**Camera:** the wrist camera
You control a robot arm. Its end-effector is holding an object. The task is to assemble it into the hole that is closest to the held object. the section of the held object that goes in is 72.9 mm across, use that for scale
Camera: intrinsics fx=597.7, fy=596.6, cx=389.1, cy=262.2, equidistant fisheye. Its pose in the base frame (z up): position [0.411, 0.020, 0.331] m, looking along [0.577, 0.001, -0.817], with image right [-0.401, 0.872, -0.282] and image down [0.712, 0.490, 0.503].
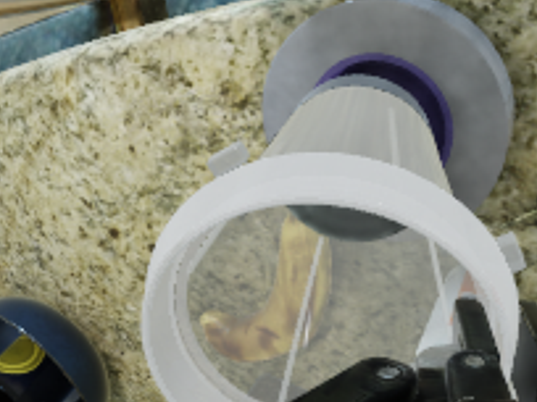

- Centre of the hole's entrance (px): [377, 127]
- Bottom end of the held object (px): [359, 144]
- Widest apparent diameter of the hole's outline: 137 px
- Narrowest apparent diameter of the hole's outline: 124 px
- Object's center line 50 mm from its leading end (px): [352, 187]
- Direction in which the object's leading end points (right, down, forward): [0.01, -0.53, 0.85]
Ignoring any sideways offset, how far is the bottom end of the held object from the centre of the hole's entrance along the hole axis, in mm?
Hard to tell at this size: about 14 to 47 mm. A closer look would help.
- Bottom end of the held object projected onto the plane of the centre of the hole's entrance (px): [381, 122]
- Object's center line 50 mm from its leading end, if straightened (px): [320, 184]
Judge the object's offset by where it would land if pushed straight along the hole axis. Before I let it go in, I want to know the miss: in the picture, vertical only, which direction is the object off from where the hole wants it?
Up
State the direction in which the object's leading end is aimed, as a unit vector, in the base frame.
[0.10, -0.25, -0.96]
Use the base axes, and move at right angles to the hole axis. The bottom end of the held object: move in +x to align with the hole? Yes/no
Yes
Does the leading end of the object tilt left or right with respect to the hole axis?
Left
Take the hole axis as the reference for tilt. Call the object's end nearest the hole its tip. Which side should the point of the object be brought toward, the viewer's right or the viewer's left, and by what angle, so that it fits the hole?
The viewer's right, 16°
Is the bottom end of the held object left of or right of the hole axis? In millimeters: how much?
Right, 2.1 mm
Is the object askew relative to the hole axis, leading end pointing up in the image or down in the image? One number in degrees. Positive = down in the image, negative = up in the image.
-1
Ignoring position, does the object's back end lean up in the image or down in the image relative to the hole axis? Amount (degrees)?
Down, 1°
